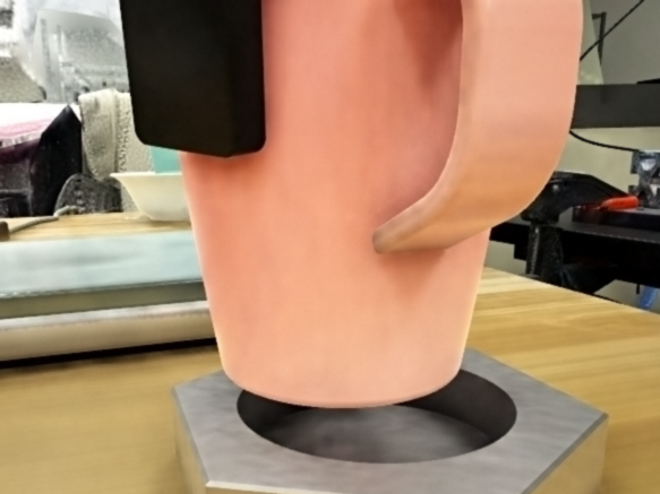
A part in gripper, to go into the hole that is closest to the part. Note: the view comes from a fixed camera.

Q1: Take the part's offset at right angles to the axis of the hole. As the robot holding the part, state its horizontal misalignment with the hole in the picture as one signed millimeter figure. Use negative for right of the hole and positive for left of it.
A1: +6.7 mm
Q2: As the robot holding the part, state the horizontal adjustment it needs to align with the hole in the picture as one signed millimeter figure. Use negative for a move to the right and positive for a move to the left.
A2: -6.7 mm
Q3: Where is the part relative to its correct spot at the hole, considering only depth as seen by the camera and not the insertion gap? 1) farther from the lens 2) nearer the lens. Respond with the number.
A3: 1
